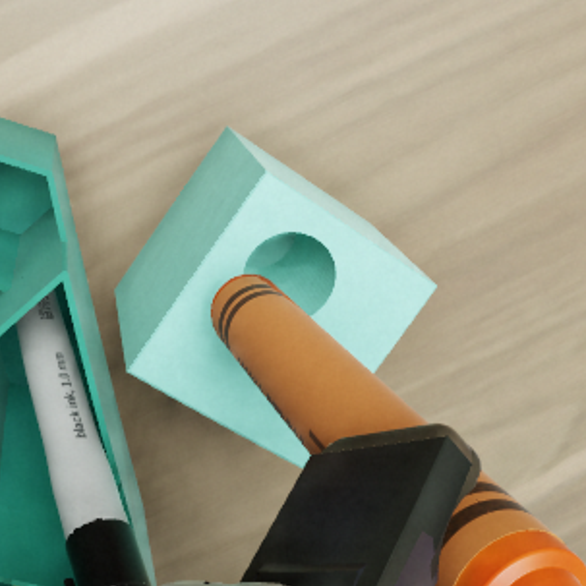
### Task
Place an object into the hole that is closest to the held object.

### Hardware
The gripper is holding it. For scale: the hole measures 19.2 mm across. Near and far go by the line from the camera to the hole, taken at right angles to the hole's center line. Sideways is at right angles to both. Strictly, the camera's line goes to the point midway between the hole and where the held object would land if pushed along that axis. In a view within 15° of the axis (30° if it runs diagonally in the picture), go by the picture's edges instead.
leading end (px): (246, 309)
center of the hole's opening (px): (289, 278)
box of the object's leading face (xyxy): [209, 272, 282, 344]
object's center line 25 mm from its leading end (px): (284, 350)
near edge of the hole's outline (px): (267, 238)
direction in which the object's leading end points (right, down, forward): [-0.32, -0.22, 0.92]
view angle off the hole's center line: 22°
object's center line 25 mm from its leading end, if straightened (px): (271, 358)
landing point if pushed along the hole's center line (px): (239, 296)

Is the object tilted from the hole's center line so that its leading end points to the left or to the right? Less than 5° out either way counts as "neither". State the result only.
left

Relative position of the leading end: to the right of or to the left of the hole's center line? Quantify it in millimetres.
10.4 mm left

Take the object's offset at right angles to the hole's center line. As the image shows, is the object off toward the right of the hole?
No

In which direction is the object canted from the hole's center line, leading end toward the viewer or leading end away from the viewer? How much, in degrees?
0°
